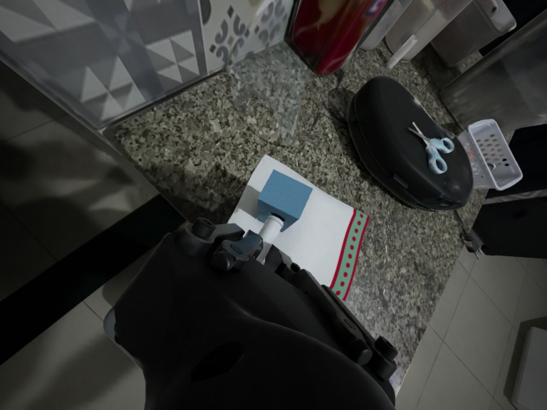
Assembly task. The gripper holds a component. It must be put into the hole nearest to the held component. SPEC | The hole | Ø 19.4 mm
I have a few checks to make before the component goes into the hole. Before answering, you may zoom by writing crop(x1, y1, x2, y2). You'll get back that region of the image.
crop(230, 180, 330, 280)
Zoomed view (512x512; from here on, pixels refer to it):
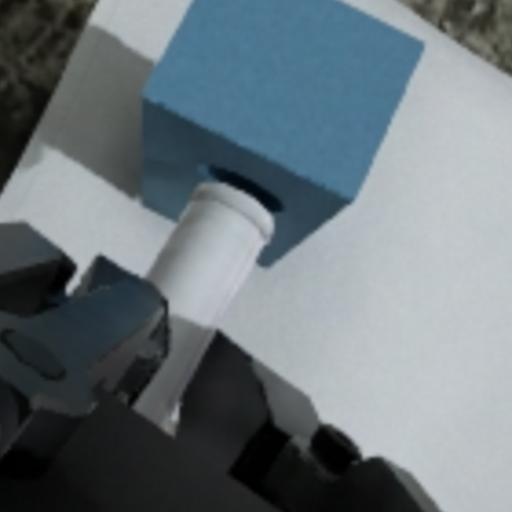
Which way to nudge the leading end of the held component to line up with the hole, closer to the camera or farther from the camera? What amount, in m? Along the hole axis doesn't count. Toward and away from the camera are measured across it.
Can't tell exactly from this view: probably between 0.0070 m closer and 0.0070 m farther. I'd look again from closer, or from another side.
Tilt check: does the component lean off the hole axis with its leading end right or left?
Right
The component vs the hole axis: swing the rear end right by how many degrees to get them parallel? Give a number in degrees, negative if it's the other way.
+3
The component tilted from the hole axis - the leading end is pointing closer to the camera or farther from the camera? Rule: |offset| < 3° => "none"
Farther
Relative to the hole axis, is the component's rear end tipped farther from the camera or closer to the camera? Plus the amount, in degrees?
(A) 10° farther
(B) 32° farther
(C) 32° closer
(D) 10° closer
D
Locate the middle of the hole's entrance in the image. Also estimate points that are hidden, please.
(240, 188)
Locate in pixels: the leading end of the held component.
(235, 207)
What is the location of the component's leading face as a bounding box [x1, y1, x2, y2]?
[196, 179, 275, 233]
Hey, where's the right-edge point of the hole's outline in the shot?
(284, 210)
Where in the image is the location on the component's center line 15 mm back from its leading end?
(200, 268)
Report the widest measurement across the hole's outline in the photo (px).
97
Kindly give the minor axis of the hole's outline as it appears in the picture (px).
23
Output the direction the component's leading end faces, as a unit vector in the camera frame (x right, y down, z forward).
[0.46, -0.76, 0.45]
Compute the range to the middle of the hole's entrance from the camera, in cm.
17.1 cm
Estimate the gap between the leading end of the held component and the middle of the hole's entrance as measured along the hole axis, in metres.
0.0029
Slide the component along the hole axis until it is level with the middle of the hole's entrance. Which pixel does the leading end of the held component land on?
(242, 194)
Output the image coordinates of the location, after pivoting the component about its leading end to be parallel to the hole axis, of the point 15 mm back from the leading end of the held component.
(203, 273)
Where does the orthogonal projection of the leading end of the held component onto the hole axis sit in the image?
(234, 201)
